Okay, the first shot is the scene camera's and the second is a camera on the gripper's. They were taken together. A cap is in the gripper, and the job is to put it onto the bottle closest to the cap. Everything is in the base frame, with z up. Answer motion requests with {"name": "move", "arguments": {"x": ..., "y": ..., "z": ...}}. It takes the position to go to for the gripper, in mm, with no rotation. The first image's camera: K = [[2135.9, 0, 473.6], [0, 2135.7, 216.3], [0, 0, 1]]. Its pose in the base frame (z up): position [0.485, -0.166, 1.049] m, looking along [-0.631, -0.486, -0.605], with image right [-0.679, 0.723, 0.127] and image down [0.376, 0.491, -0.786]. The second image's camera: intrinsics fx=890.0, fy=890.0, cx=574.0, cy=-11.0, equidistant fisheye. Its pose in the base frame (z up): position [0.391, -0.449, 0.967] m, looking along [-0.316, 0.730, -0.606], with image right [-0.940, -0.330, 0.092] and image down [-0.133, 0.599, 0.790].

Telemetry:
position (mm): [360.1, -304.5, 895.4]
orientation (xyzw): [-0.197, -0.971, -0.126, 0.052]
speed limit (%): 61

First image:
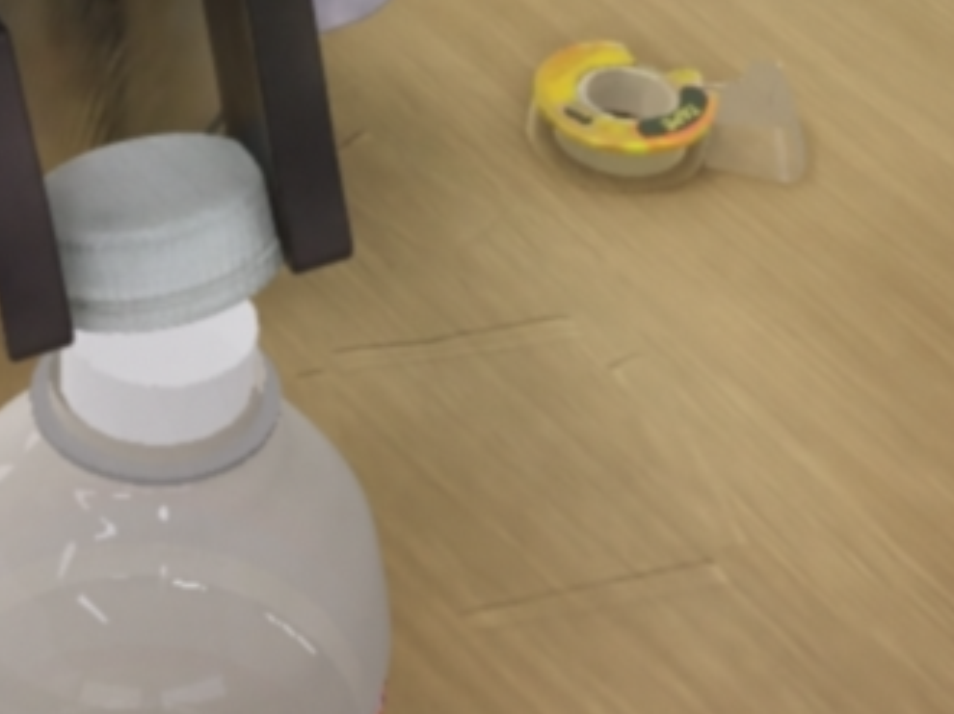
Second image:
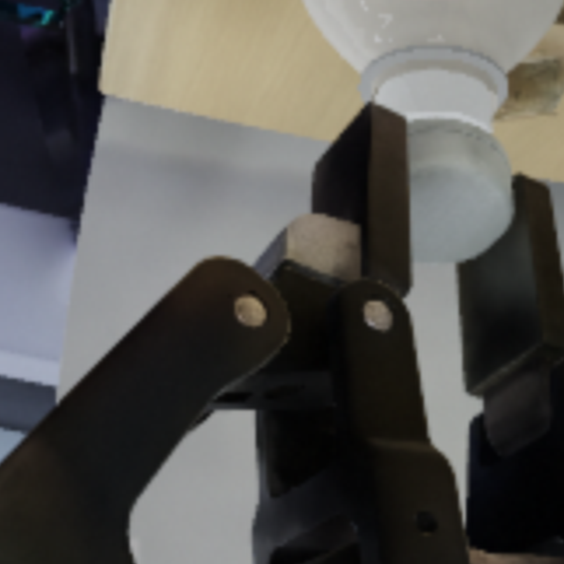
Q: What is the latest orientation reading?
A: [-0.197, -0.971, -0.126, 0.052]

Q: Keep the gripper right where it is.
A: {"name": "move", "arguments": {"x": 360.1, "y": -304.5, "z": 895.4}}
